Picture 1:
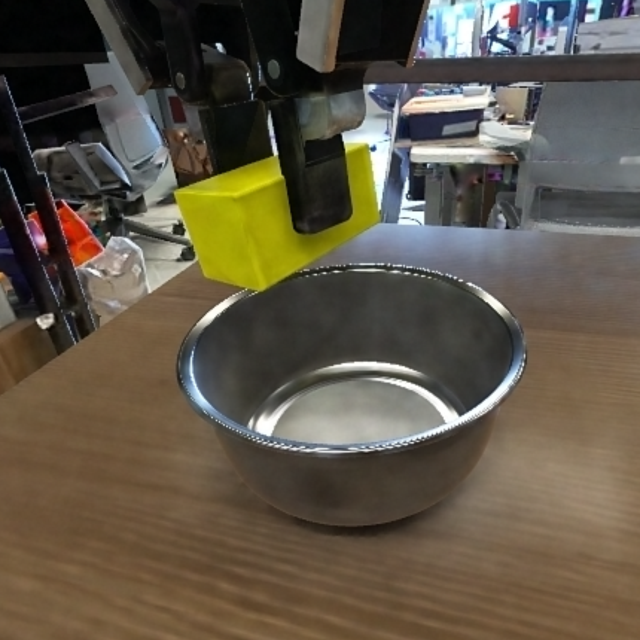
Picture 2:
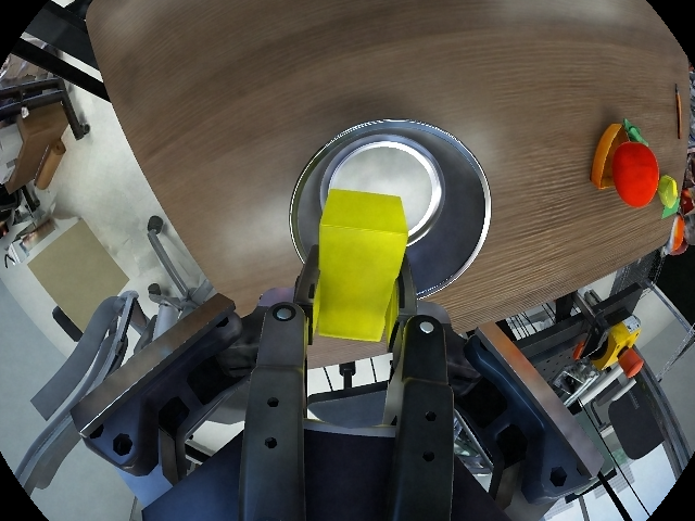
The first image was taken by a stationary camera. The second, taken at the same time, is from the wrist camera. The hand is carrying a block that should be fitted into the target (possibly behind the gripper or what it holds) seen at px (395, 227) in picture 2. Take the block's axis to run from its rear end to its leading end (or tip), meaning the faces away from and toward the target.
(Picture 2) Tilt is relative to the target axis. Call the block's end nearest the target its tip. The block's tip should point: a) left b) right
a

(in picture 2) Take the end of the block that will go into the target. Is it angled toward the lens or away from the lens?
Toward the lens

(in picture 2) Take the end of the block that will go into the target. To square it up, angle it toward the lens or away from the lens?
Away from the lens

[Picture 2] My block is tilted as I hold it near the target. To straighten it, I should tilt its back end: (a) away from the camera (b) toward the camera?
b

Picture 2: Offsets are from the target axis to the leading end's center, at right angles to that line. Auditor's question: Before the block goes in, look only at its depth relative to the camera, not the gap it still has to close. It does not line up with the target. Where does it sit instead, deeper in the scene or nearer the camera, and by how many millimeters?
Nearer the camera, 7 mm

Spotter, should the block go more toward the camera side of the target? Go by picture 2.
No

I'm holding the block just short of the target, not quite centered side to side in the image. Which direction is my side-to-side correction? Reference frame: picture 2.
Rightward.

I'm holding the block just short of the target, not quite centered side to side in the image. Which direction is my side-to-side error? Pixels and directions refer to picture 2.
Leftward.
